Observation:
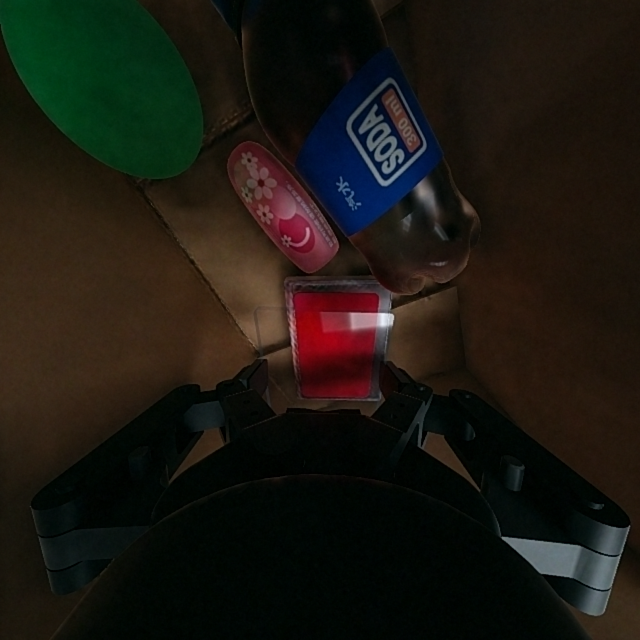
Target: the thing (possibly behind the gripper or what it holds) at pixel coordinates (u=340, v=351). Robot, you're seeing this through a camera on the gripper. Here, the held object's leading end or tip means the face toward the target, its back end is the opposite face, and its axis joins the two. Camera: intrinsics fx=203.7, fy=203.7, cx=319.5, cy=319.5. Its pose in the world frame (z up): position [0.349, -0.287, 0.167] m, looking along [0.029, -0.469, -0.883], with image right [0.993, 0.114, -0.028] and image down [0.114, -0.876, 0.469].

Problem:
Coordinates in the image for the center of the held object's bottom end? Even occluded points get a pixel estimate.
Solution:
(324, 386)
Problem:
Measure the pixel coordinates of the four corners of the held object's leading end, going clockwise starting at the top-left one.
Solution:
(255, 306), (397, 308), (370, 440), (275, 437)
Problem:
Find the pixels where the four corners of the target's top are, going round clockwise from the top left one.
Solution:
(288, 285), (395, 283), (378, 399), (300, 399)
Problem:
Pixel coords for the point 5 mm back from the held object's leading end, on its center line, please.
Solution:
(324, 391)
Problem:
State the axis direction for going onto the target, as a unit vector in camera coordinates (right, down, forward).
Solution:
[0.03, -0.47, 0.88]
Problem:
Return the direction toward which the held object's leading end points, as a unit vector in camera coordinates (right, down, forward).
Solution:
[0.02, -0.46, 0.89]
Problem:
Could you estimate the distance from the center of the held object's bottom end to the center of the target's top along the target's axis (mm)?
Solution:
33.7 mm
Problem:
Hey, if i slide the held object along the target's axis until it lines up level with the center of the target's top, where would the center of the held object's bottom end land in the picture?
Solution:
(324, 357)
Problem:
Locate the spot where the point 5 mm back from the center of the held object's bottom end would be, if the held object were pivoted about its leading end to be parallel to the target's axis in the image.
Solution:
(324, 391)
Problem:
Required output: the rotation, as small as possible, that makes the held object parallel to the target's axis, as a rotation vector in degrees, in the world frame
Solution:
[0, 0, 0]
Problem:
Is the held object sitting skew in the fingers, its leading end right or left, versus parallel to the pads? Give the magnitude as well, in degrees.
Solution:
Unclear from this view: probably between 17° left and 15° right. A closer look or another angle would help.
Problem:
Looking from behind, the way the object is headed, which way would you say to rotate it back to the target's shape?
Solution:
Counterclockwise.
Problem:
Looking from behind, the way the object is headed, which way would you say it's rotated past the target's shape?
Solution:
Clockwise.
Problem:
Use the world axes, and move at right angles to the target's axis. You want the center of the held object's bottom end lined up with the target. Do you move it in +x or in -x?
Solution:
+x
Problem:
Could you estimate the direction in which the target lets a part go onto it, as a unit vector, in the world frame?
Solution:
[0.00, 0.00, -1.00]
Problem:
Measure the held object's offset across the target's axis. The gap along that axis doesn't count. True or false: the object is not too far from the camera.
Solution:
False
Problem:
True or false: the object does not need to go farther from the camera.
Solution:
True
